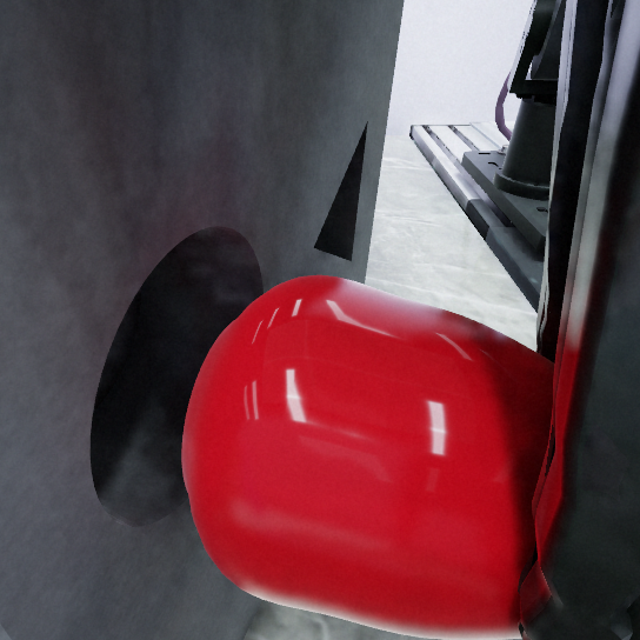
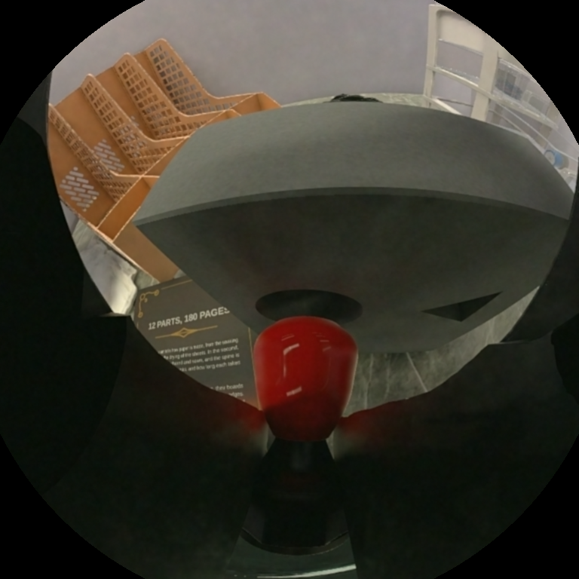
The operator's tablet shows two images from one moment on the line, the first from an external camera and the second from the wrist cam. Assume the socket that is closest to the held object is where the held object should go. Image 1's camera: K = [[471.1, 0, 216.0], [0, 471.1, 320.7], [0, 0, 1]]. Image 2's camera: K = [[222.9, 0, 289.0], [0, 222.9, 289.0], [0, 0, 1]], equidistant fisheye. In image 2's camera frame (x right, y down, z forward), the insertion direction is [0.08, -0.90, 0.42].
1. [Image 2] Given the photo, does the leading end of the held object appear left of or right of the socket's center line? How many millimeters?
left, 0.4 mm

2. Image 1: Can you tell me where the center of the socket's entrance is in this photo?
(198, 377)

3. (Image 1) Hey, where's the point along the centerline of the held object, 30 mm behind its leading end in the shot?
(481, 479)

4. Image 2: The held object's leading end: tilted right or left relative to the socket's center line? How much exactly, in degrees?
left, 1 degree

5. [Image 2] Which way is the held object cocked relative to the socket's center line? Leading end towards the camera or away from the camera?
away

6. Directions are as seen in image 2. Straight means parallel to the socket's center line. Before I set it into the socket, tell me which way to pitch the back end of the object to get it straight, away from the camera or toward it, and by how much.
Away from the camera by 5°

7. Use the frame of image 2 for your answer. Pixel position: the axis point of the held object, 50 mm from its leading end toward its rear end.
(299, 460)

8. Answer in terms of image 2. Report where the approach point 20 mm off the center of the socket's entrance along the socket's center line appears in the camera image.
(305, 365)

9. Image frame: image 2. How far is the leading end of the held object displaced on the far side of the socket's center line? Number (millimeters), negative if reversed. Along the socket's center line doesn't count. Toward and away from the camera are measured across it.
2.9

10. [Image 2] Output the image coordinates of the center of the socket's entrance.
(308, 312)

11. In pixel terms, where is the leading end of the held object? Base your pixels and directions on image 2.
(307, 325)

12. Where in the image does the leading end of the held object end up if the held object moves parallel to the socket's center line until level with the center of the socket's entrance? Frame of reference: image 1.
(196, 396)

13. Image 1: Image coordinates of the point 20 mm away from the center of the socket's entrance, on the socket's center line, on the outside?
(344, 429)

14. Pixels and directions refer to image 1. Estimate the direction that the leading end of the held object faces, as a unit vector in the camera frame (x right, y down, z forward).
[-0.87, -0.16, 0.47]

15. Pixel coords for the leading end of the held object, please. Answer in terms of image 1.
(225, 406)

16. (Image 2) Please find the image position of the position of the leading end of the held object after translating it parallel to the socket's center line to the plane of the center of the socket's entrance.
(307, 314)

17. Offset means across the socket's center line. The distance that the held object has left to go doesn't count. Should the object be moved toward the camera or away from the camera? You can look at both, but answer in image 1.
toward the camera

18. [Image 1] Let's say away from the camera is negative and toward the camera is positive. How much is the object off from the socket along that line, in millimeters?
-1.6 mm

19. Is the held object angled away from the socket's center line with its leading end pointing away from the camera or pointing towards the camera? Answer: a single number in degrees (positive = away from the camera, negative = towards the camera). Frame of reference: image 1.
3
